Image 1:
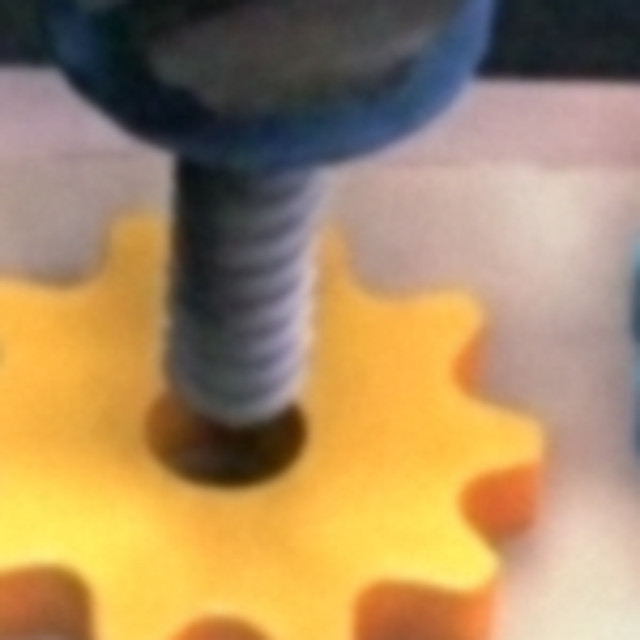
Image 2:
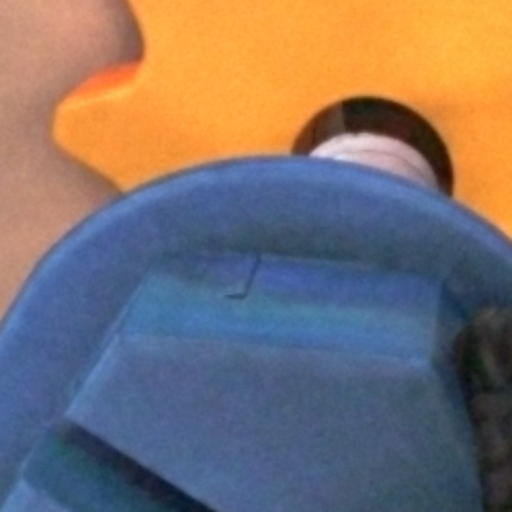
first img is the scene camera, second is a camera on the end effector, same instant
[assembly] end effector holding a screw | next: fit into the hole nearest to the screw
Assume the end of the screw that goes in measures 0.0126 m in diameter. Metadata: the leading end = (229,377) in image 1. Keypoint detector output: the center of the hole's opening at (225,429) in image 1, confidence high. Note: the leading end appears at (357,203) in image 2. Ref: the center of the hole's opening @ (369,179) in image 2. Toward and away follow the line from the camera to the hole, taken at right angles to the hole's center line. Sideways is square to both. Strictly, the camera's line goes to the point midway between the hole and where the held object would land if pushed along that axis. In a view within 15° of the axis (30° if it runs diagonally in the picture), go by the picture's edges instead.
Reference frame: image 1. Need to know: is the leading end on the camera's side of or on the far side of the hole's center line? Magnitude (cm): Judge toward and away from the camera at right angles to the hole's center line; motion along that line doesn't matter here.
0.0 cm
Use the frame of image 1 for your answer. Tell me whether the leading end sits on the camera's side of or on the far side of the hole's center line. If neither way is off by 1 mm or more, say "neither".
neither
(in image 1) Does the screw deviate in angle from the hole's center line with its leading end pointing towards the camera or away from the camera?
Away
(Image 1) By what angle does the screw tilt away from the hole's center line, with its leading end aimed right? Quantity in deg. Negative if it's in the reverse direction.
-0.8
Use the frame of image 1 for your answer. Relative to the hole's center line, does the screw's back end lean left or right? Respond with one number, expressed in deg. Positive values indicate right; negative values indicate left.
0.8
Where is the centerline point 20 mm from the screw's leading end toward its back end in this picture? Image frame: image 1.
(241,221)
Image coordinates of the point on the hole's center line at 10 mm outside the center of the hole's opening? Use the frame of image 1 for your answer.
(229,343)
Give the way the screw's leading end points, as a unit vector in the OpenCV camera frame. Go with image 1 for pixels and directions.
[-0.04, 0.57, 0.82]
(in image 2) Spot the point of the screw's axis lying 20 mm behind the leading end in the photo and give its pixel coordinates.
(332,294)
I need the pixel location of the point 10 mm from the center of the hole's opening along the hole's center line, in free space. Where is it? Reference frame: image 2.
(344,221)
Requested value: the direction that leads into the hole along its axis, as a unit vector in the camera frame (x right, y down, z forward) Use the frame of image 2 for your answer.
[0.25, -0.42, 0.87]
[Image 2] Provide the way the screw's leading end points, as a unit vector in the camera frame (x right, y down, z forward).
[0.14, -0.40, 0.91]
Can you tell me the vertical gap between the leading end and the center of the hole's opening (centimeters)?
0.6
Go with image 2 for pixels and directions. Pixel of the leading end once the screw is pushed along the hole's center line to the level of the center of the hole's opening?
(373,177)
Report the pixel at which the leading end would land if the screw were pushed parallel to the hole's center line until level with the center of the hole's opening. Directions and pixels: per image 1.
(226,431)
